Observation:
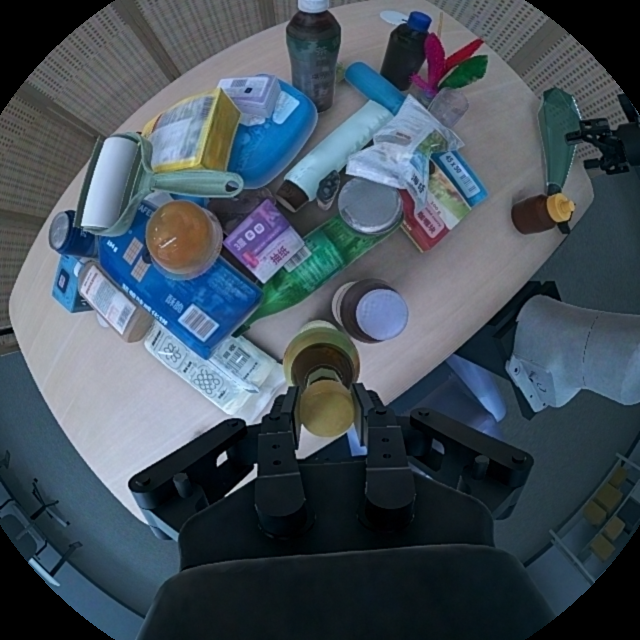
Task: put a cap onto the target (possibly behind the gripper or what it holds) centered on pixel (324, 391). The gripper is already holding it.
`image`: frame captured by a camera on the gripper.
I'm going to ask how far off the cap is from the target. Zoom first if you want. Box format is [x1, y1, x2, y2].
[270, 330, 380, 440]
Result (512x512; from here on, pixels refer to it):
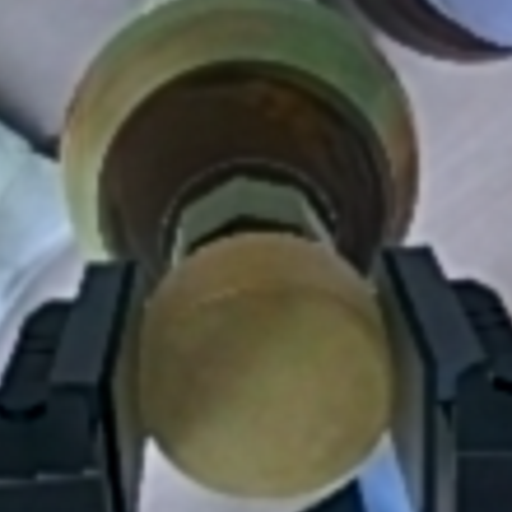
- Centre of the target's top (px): (254, 284)
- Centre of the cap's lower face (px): (261, 338)
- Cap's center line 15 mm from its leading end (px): (267, 396)
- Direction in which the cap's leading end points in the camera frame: [-0.02, -0.16, 0.99]
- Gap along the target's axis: 23.5 mm
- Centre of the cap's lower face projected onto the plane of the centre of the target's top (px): (255, 272)
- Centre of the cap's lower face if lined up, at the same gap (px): (260, 352)
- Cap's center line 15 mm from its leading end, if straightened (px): (266, 391)

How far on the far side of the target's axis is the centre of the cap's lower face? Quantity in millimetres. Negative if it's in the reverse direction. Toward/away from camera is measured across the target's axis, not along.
-1.9

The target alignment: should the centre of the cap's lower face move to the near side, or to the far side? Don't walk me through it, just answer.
Far side
